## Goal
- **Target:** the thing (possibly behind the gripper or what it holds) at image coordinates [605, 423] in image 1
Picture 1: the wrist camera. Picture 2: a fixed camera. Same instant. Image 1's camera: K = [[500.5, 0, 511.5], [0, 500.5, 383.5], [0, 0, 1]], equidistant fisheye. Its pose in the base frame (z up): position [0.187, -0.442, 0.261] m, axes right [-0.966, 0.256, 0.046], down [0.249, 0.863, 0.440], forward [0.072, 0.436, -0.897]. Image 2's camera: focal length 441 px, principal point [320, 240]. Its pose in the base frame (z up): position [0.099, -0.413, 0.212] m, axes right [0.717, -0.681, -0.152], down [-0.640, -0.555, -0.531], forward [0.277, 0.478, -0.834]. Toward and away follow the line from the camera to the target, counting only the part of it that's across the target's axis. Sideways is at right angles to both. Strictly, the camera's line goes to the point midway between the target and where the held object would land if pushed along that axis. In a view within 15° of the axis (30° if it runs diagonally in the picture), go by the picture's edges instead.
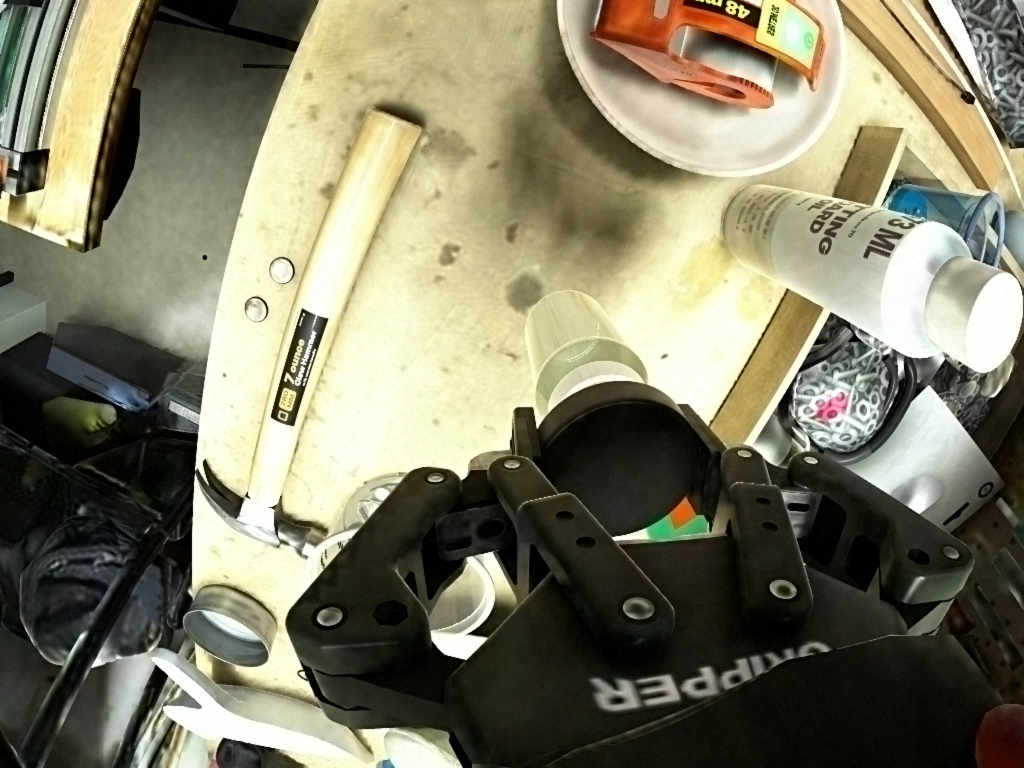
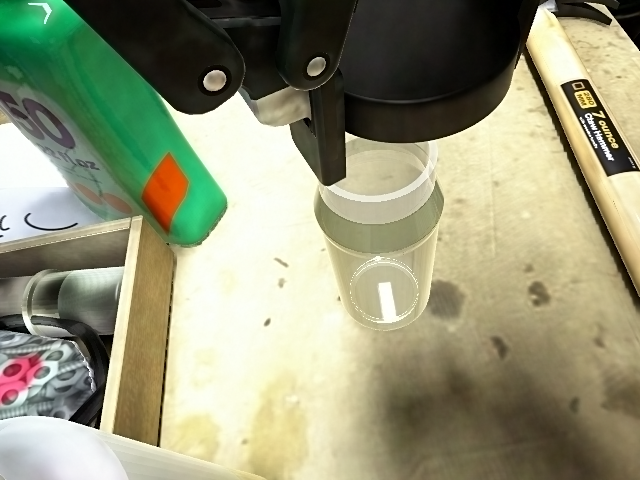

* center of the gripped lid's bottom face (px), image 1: [611, 453]
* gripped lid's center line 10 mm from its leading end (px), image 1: [618, 473]
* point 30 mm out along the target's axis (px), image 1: [624, 471]
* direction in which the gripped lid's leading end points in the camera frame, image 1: [-0.05, -0.45, 0.89]
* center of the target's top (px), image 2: [373, 152]
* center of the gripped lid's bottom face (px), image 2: [407, 72]
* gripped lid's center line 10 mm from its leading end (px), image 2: [407, 36]
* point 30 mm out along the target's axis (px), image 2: [368, 74]
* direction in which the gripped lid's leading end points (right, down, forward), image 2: [0.16, 0.54, 0.83]
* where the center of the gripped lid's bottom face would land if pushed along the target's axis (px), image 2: [405, 160]
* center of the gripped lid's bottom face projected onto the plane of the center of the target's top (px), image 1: [591, 402]

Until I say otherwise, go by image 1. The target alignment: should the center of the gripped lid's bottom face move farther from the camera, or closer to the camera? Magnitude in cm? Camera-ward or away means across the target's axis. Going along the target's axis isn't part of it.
1.1 cm farther

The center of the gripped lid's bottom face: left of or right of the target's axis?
left

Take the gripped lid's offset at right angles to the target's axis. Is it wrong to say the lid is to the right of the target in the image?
Yes

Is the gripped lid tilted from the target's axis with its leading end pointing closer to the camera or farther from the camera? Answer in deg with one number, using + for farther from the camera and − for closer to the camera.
-1
